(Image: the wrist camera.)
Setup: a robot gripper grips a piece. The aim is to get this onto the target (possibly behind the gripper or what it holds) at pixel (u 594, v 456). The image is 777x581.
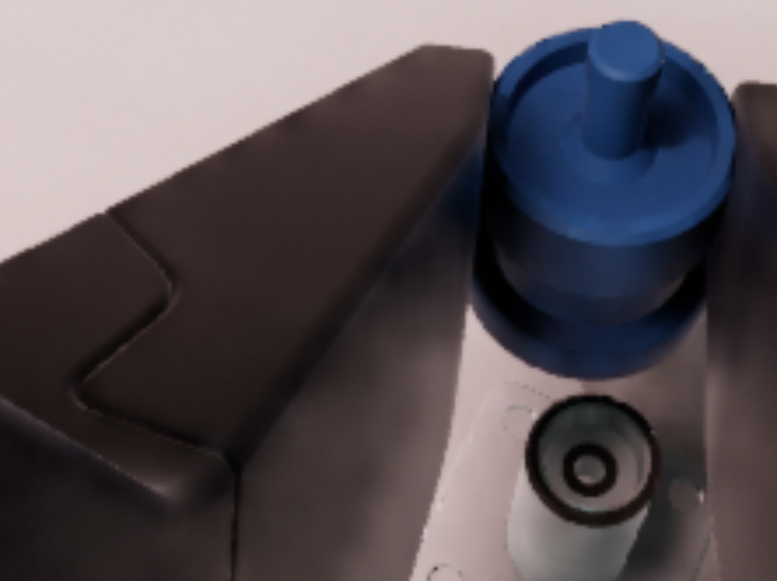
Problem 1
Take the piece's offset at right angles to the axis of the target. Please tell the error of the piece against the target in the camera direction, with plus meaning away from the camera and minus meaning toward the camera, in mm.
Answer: +6.1 mm

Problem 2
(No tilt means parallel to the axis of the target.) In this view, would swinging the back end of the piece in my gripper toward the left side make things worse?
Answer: Yes

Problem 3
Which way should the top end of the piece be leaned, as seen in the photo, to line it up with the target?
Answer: Right

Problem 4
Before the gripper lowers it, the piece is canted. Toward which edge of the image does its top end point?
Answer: Left

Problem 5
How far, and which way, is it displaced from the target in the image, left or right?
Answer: 3.6 mm left

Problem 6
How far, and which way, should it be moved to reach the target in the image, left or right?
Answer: 3.6 mm right

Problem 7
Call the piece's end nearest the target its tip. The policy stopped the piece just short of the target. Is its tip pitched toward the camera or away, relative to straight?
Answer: Its tip is pitched toward the camera.
